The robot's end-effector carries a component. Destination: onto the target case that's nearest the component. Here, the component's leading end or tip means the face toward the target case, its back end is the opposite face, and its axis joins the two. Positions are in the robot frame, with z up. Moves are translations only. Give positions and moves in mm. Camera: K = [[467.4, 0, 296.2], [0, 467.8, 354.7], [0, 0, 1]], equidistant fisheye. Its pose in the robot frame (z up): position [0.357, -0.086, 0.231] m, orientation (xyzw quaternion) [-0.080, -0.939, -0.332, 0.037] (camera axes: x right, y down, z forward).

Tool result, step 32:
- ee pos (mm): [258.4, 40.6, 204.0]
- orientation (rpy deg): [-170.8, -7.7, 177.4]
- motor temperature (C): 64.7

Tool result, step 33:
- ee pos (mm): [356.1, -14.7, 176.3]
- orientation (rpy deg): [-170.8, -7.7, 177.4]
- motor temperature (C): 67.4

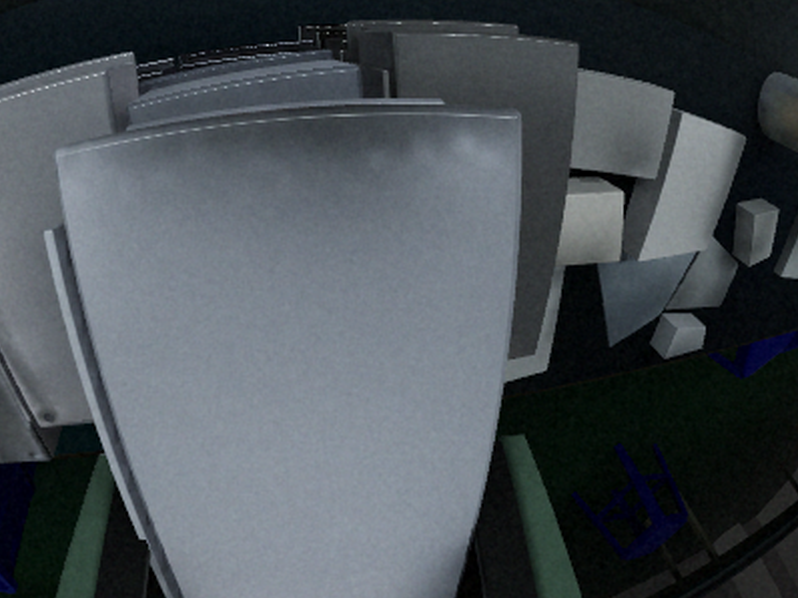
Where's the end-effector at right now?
[356.1, -14.7, 176.3]
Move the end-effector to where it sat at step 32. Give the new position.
[258.4, 40.6, 204.0]
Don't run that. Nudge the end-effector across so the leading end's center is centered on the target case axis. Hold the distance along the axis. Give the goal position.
[359.3, -21.2, 176.3]
